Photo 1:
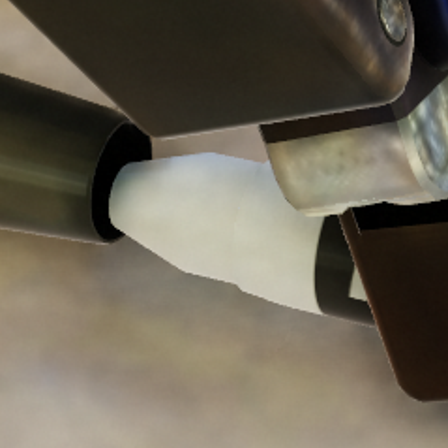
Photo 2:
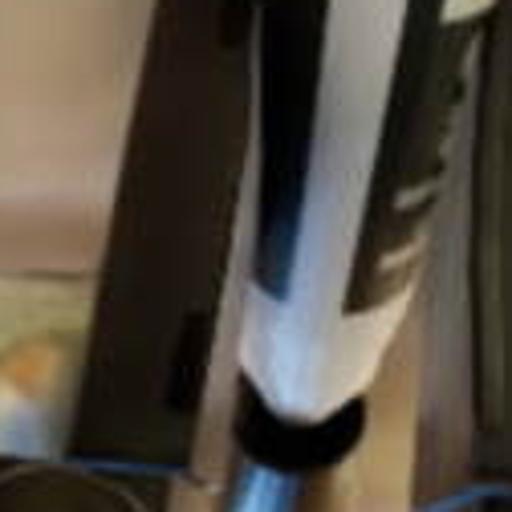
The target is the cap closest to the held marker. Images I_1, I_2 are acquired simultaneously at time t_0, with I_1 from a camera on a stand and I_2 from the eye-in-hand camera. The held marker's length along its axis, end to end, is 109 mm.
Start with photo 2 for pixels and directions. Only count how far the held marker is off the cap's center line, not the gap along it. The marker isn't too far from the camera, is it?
Yes, it is.
